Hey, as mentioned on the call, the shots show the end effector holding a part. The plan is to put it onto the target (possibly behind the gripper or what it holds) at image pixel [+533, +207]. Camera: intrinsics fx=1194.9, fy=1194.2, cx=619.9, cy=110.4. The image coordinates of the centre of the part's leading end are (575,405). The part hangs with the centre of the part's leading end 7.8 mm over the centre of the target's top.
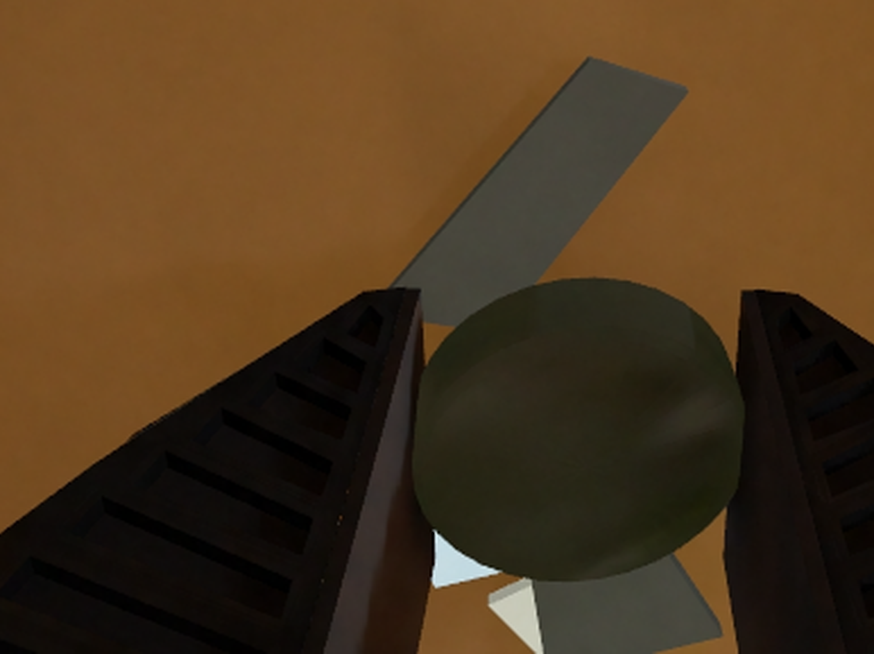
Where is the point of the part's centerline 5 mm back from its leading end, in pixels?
(582,449)

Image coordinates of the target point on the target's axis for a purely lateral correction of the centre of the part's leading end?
(533,239)

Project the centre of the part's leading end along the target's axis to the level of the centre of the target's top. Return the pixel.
(572,362)

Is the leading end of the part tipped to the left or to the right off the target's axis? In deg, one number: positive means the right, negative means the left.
-3

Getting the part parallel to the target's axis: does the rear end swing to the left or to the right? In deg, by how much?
Left, 3°

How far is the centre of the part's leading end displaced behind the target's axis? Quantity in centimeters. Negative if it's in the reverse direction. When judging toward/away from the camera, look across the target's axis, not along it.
1.4

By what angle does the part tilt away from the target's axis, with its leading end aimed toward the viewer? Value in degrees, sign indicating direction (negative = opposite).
15
